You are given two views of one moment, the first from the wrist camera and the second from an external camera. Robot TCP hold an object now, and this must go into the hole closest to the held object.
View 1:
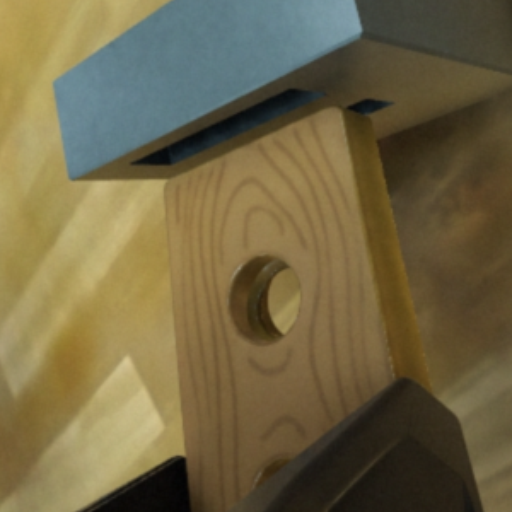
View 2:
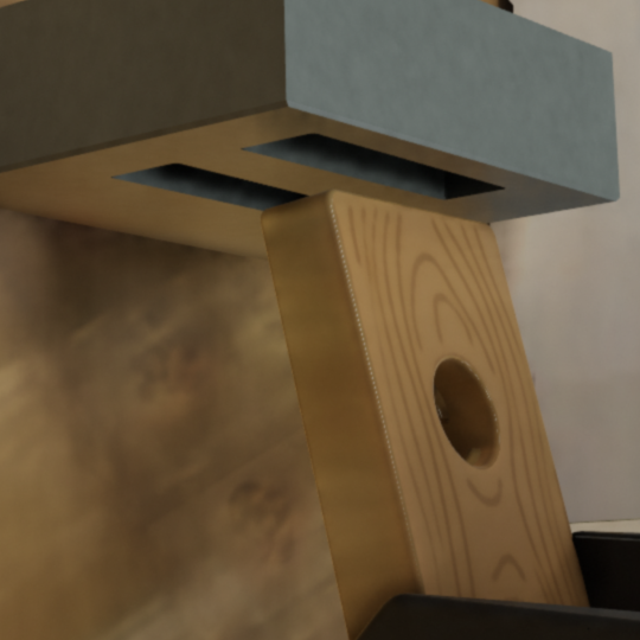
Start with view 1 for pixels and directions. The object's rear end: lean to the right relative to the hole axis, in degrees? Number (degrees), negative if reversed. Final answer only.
-4
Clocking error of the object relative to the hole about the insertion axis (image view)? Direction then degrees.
CW 4 deg
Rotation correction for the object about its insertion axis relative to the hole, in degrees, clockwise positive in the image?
-4
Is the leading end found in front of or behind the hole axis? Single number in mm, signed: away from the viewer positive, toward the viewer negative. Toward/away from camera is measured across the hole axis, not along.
0
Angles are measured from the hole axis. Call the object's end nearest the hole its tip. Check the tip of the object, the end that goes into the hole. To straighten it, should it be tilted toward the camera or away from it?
Toward the camera
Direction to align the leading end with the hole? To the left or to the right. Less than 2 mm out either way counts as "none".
Left
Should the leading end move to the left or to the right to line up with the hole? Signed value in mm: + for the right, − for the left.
-6
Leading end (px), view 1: [258, 145]
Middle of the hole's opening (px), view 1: [221, 131]
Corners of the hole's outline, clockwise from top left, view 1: [127, 164], [287, 87], [330, 93], [171, 165]
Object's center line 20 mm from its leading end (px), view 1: [274, 255]
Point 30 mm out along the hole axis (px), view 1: [257, 299]
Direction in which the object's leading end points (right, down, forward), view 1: [-0.13, -0.92, 0.36]
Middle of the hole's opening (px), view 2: [381, 169]
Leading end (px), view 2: [382, 210]
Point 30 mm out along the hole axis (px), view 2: [389, 410]
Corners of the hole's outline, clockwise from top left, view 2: [239, 148], [313, 132], [511, 187], [440, 200]
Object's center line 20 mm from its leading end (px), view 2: [417, 362]
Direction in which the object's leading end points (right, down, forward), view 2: [-0.20, -0.94, 0.26]
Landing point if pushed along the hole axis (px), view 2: [381, 179]
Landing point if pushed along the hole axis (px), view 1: [253, 124]
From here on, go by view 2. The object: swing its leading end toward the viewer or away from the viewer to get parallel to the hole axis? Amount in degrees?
3 degrees toward
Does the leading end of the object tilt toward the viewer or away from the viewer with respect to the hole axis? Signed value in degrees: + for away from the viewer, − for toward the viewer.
3
